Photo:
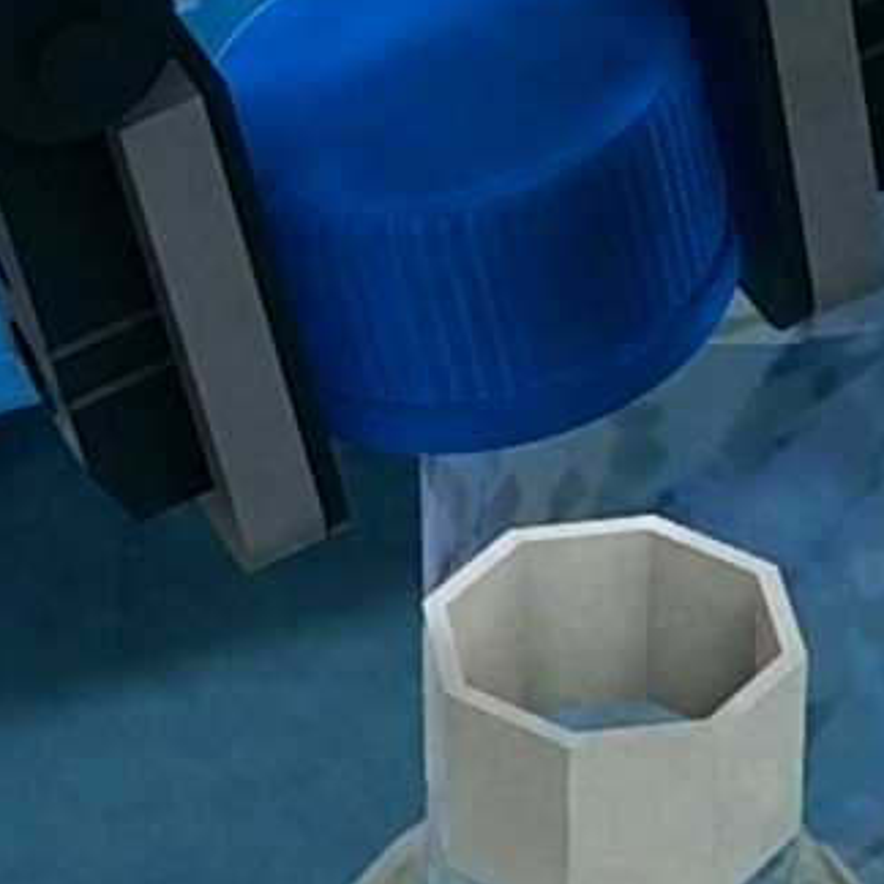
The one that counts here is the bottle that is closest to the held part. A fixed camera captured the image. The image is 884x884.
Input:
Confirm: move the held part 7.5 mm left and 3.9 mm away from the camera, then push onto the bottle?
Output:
Not yet. That move goes the wrong way. Swing the held part's back end 10° right and 4° away from the camera, pivoting on its leading end. Move the held part 7.5 mm right and 3.9 mm away from the camera. Then guide it straight on.
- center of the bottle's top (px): [611, 628]
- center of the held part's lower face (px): [492, 294]
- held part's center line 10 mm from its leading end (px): [461, 165]
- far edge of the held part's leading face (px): [491, 146]
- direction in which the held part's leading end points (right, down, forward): [0.25, 0.73, 0.63]
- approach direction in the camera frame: [0.06, 0.79, 0.61]
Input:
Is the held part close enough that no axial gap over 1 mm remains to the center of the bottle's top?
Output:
no
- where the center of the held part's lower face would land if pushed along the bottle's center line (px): [495, 665]
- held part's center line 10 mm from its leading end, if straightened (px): [491, 156]
